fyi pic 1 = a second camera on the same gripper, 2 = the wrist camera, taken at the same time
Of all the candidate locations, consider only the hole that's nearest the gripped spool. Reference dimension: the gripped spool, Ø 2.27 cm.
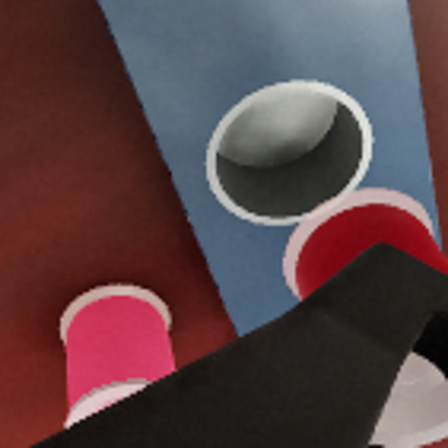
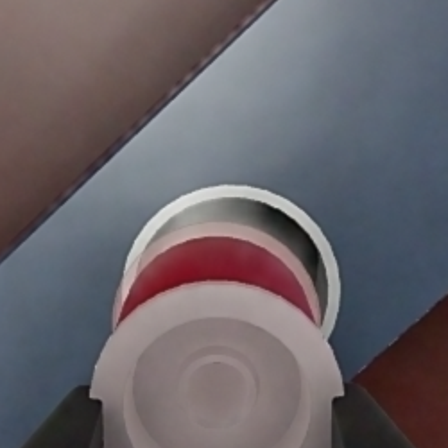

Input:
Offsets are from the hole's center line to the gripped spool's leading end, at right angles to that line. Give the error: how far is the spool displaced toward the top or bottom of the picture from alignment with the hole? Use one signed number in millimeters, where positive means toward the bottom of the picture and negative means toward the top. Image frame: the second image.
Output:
-3.5 mm
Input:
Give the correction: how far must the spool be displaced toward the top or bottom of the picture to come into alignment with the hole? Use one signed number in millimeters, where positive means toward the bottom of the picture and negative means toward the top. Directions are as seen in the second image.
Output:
+3.5 mm
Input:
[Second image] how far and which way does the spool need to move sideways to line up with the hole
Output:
2.0 mm right
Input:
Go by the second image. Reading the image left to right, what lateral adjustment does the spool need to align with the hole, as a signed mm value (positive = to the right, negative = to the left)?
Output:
+2.0 mm
